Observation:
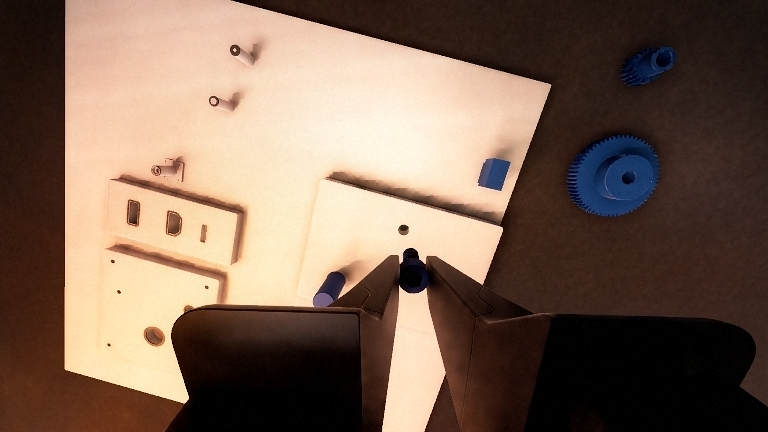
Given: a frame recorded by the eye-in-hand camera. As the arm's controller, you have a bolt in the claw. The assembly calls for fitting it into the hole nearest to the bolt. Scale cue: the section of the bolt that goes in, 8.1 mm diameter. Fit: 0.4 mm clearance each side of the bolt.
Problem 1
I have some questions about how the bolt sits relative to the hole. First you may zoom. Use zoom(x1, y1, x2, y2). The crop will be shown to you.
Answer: zoom(350, 200, 460, 310)
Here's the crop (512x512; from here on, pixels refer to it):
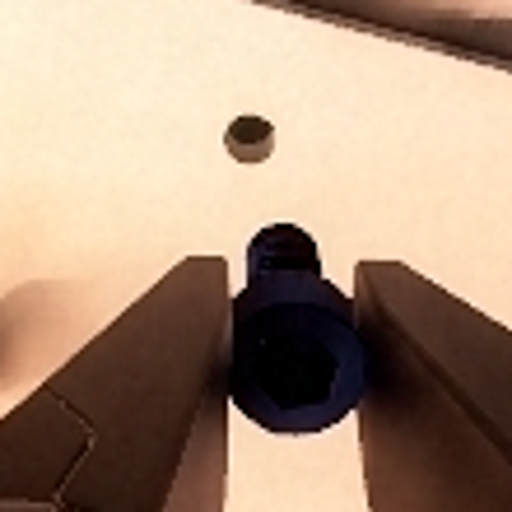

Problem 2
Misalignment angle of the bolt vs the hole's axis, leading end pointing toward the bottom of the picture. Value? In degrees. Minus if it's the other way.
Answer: 0
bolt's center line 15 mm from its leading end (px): [288, 309]

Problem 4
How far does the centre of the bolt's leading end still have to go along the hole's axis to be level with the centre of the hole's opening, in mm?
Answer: Can't tell exactly from nearly end-on: roughly 56 to 78 mm. A look from the side would settle it.
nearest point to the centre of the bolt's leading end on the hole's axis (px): [260, 300]
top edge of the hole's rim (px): [250, 113]
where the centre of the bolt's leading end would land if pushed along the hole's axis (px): [263, 110]
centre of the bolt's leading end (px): [281, 256]
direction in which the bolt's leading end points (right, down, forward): [0.06, -0.19, 0.98]

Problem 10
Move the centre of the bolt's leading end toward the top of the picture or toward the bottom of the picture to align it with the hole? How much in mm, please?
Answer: 5.2 mm down

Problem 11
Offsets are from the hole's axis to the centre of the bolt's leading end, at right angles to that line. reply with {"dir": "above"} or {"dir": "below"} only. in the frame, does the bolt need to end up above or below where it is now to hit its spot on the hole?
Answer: {"dir": "below"}
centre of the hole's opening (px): [250, 139]

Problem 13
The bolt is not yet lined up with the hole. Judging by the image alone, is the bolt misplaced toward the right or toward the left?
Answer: Toward the right

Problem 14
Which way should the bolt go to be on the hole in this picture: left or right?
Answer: left
